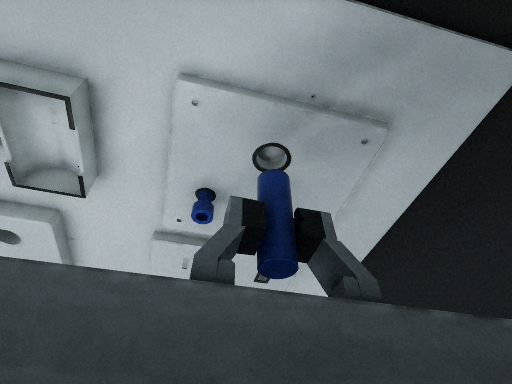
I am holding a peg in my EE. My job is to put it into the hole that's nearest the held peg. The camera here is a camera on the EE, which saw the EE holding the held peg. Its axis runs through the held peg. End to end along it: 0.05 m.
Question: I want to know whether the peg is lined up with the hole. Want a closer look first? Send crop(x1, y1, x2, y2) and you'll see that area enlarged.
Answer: crop(130, 60, 370, 300)
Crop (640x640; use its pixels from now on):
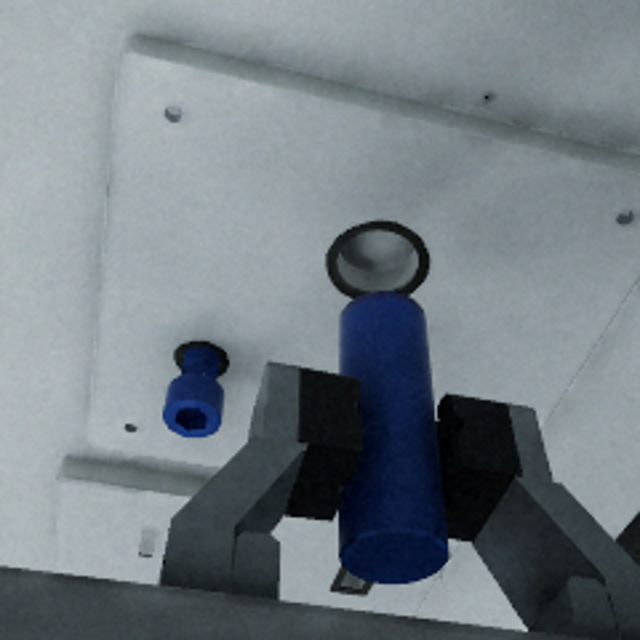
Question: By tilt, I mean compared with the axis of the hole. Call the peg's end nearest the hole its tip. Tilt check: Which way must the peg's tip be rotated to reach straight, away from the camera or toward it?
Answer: The tip must be rotated 3° away from the camera.
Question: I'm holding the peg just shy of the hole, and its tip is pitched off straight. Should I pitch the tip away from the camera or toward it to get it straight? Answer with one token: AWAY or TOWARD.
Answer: AWAY
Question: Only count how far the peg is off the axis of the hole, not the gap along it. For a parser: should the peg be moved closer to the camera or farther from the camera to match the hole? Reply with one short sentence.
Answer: It should be moved farther from the camera.
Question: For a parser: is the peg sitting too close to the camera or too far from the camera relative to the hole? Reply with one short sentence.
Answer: It is too close to the camera.
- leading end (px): x=382, y=320
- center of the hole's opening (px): x=377, y=263
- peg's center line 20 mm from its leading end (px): x=386, y=403
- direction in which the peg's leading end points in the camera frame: [0.00, -0.73, 0.68]
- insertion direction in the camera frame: [0.01, -0.70, 0.72]
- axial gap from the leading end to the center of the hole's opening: 23 mm
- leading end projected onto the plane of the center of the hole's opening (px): x=378, y=244
